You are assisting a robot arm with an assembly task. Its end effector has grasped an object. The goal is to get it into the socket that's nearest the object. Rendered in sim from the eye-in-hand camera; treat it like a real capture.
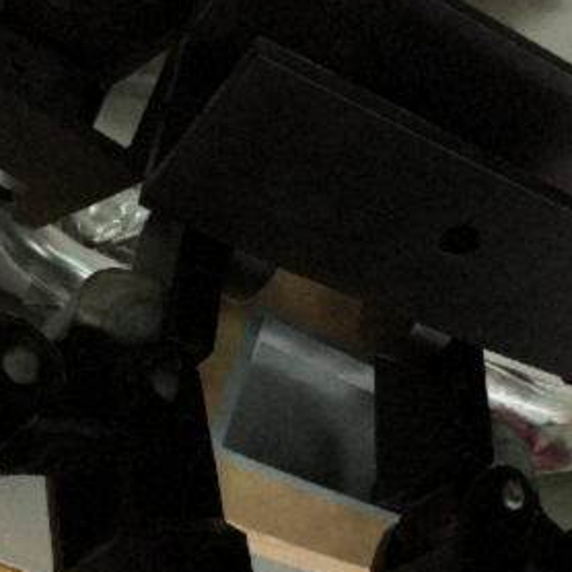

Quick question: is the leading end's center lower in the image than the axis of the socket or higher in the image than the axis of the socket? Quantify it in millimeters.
23.1 mm higher
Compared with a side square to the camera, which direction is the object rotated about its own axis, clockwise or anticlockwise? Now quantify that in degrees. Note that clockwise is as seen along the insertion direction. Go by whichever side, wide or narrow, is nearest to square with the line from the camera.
35° anticlockwise
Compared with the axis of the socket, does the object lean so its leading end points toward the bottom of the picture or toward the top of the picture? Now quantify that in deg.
18° down
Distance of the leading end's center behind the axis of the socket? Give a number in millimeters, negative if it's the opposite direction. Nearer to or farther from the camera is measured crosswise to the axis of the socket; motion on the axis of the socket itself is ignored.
-12.3
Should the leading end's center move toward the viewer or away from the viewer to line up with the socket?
away
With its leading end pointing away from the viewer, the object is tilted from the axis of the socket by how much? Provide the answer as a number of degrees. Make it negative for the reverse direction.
-3
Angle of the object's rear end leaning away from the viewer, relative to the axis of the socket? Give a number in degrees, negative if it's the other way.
+3
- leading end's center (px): (294, 299)
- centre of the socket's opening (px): (339, 422)
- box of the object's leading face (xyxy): [185, 231, 392, 352]
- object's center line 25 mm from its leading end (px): (380, 224)
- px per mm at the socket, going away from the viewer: 4.4
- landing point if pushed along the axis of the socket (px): (265, 307)
